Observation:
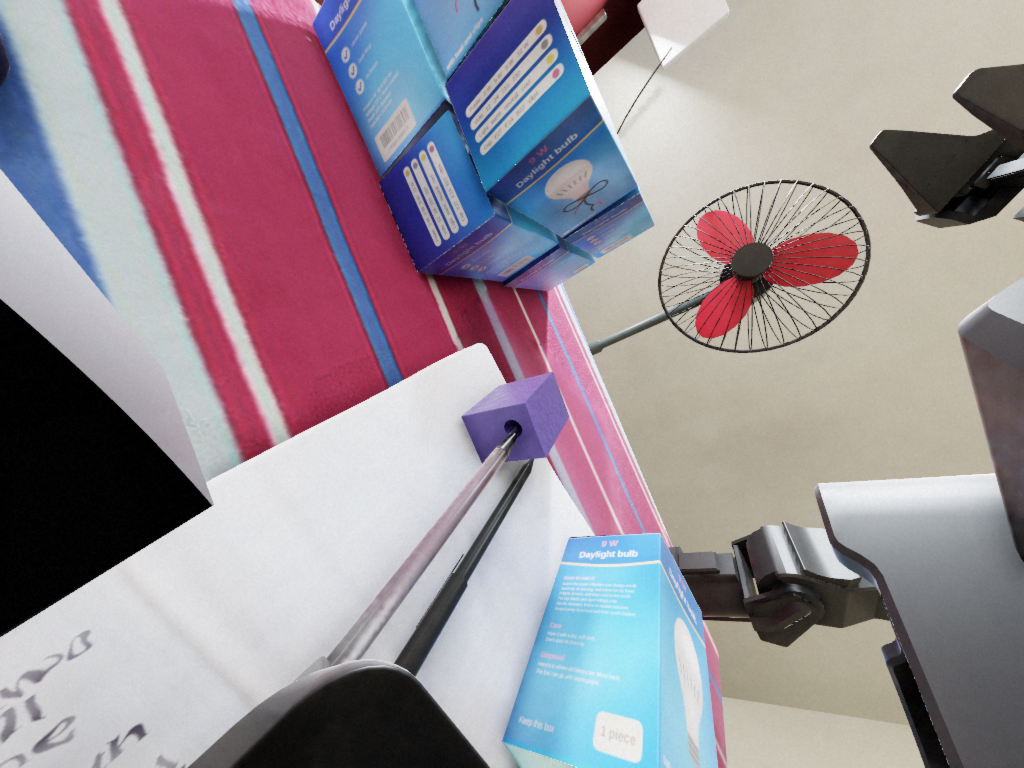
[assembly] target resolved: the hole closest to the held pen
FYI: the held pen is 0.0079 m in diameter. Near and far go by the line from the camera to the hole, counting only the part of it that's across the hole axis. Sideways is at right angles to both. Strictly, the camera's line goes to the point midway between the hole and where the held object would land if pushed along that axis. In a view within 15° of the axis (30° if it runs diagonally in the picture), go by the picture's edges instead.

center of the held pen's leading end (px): [514, 434]
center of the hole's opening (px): [513, 428]
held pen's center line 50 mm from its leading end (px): [463, 502]
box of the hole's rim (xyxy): [504, 420, 522, 437]
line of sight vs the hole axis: 38°
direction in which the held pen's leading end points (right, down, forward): [0.42, -0.41, 0.81]

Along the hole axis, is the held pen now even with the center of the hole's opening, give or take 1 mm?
yes
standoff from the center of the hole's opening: 0.8 mm
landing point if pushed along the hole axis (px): [515, 434]

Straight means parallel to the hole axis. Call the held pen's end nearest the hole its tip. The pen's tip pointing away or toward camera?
toward

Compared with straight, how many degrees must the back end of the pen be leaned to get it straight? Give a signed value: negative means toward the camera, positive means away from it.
-4°

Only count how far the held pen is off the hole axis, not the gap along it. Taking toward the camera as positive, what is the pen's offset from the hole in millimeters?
-1.8 mm
